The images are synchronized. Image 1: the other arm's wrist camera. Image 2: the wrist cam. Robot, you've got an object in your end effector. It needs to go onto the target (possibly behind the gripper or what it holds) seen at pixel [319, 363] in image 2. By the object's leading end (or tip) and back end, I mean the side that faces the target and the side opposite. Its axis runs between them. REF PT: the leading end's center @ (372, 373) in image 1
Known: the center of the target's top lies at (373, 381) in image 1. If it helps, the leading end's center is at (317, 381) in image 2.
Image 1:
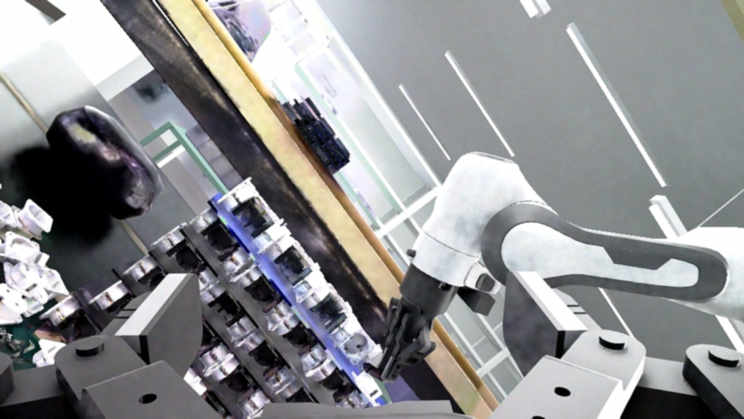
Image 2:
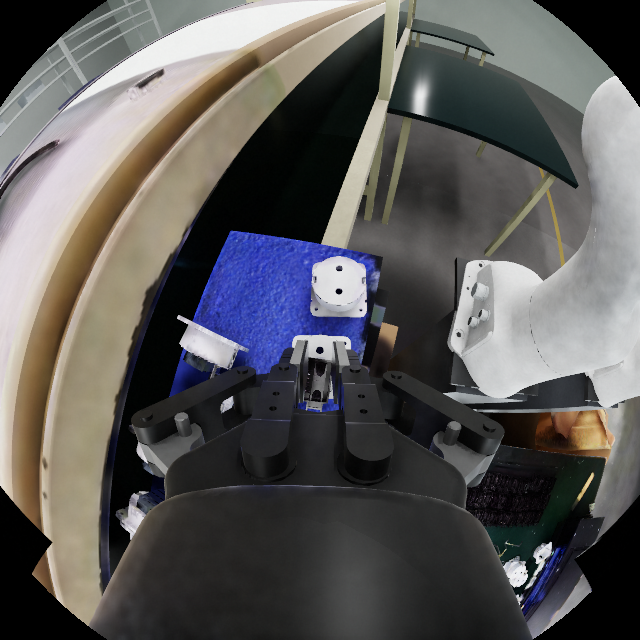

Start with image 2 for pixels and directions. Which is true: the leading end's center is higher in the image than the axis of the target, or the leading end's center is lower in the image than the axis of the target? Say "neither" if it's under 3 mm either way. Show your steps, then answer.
Leading end at (317, 381), target at (319, 363)
Gap along the axis ≈ 6.3 mm
Pushed straight on, it lands at (317, 382)
Its miss has a component of 18.3 px toward the bottom of the picture
Scale that way ≈ 1.45 px/mm
Offset = 18.3 / 1.45 = 12.6 mm
Answer: lower
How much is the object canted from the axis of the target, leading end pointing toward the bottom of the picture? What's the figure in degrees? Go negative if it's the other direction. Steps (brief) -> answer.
Leading end at (317, 381)
10 mm back along its center line: (316, 385)
If it were straight, that would be at (315, 380)
The difference has a component of 5.2 px toward the bottom of the picture
At about 1.6 px/mm, that's 5.2 / 1.6 = 3.2 mm
Its back end leans asin(3.2 / 10) = 19° that way, so its leading end points toward the top of the picture
Answer: -19
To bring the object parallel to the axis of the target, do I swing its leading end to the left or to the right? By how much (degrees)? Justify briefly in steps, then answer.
Leading end at (317, 381)
10 mm back along its center line: (316, 385)
If it were straight, that would be at (315, 380)
The difference has a component of 0.6 px to the right
At about 1.62 px/mm, that's 0.6 / 1.62 = 0.4 mm
Its back end leans asin(0.4 / 10) = 2° that way, so its leading end points to the left
Answer: 2 degrees right
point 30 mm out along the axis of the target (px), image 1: (389, 368)
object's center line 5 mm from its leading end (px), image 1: (374, 370)
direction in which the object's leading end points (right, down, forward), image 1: [-0.60, 0.79, 0.09]
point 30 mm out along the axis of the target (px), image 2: (316, 356)
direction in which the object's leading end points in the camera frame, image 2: [0.01, -0.03, 1.00]
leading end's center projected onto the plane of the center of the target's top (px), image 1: (368, 376)
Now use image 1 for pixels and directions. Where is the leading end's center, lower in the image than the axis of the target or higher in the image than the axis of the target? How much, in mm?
10.3 mm higher
